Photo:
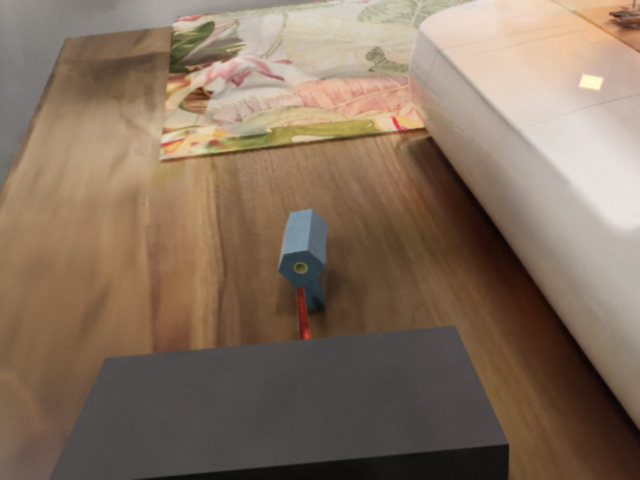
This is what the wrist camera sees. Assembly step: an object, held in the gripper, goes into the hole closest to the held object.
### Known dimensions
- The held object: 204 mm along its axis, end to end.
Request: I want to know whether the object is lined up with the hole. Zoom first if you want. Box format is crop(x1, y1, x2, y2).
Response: crop(240, 260, 340, 360)
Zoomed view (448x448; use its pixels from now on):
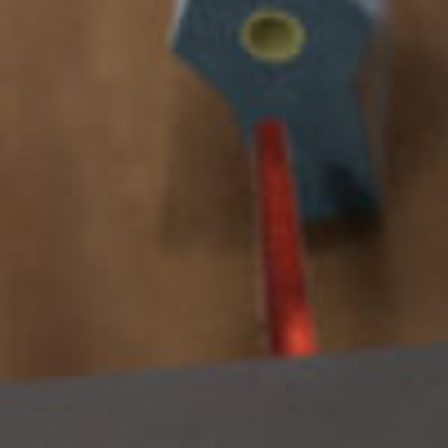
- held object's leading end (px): (268, 127)
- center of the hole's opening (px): (272, 36)
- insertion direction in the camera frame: [0.05, -0.58, 0.81]
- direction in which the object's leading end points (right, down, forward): [-0.08, -0.61, 0.79]
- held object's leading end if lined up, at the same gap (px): (265, 98)
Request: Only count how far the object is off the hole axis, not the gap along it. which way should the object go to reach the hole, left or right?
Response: left
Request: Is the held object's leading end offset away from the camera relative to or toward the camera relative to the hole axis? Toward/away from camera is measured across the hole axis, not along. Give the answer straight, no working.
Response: away
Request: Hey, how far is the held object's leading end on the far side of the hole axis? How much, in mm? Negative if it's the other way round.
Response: 3.6
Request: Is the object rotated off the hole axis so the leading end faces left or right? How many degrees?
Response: left, 8 degrees
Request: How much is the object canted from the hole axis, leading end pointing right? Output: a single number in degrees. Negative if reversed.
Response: -8
